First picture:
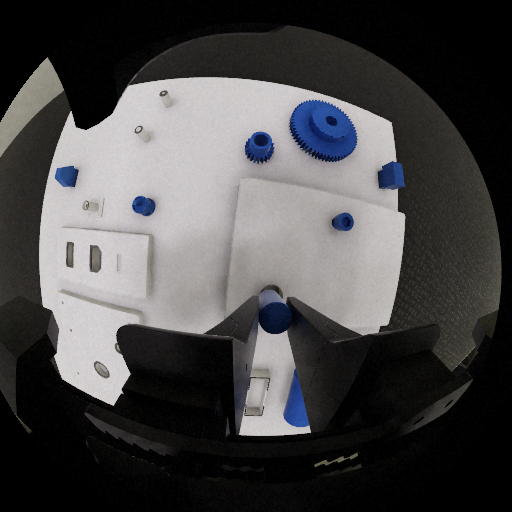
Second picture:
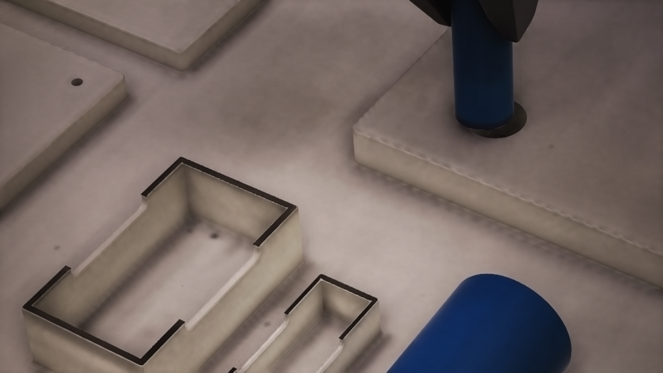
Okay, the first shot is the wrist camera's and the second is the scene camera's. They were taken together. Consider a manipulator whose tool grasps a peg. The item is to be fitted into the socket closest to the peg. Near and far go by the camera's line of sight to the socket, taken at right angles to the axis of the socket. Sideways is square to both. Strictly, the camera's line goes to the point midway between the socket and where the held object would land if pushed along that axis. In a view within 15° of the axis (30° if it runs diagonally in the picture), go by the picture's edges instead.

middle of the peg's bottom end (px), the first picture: [268, 300]
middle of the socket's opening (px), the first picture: [271, 296]
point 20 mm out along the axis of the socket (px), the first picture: [276, 304]
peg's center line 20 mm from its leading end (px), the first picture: [271, 306]
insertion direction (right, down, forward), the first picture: [-0.08, -0.08, 0.99]
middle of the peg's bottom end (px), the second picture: [484, 115]
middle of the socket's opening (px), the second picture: [495, 117]
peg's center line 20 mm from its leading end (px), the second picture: [482, 51]
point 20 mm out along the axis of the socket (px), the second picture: [494, 60]
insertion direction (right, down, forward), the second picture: [0.06, 0.74, 0.67]
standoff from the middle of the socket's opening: 2.1 mm
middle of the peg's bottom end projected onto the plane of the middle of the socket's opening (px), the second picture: [484, 121]
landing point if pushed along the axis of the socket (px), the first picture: [268, 299]
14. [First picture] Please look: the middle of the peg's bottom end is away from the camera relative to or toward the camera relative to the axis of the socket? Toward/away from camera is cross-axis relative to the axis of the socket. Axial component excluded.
away
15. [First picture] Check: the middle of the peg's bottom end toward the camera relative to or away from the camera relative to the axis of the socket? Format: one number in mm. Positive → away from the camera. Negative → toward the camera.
+1.3
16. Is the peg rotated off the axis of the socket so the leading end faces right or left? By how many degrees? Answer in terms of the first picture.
1 deg right
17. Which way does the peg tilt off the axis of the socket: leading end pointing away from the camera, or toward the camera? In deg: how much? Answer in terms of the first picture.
8 deg away
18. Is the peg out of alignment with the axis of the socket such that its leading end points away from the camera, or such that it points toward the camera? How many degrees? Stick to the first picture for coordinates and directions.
8 deg away
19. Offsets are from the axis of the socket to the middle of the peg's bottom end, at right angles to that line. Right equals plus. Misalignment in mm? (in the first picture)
-3.0 mm
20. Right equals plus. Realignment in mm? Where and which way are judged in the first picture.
3.0 mm
